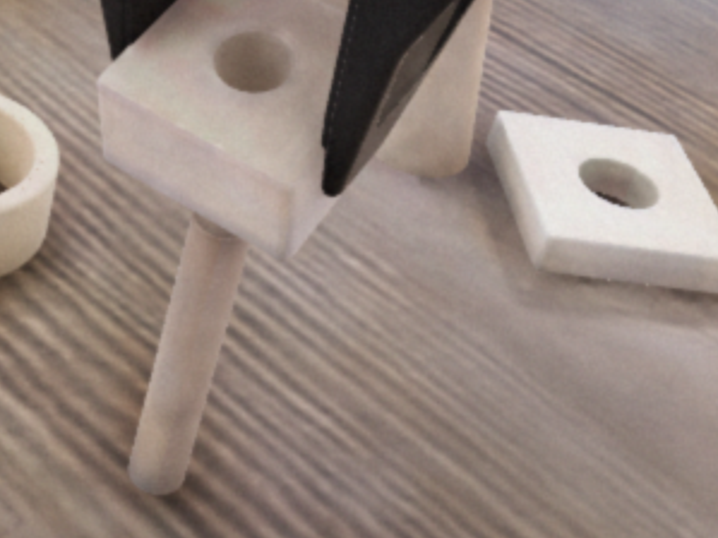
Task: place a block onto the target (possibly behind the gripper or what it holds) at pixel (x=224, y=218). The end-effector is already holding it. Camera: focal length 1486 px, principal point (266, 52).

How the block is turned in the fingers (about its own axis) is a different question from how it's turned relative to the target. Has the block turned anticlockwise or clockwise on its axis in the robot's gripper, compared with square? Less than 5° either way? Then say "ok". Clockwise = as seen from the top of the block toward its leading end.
ok
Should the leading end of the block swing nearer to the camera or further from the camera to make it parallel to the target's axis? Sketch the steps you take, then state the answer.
If it were straight, the block would be seen about 57° from end-on
It's seen about 39° from end-on
Its top leans 57 - 39 = 18° nearer to the camera, so its leading end points further from the camera
Answer: Nearer
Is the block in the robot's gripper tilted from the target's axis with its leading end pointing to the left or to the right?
Right
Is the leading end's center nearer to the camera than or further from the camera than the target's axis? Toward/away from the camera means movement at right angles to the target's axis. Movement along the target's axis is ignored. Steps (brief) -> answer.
Leading end at (250, 139), target at (224, 218)
Gap along the axis ≈ 11.4 mm
Pushed straight on, it lands at (233, 206)
Its miss has a component of 13.6 px further from the camera
Scale that way ≈ 4.32 px/mm
Offset = 13.6 / 4.32 = 3.1 mm
Answer: Further
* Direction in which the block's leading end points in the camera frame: [-0.02, 0.67, 0.74]
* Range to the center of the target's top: 20.4 cm
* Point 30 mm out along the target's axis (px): (273, 31)
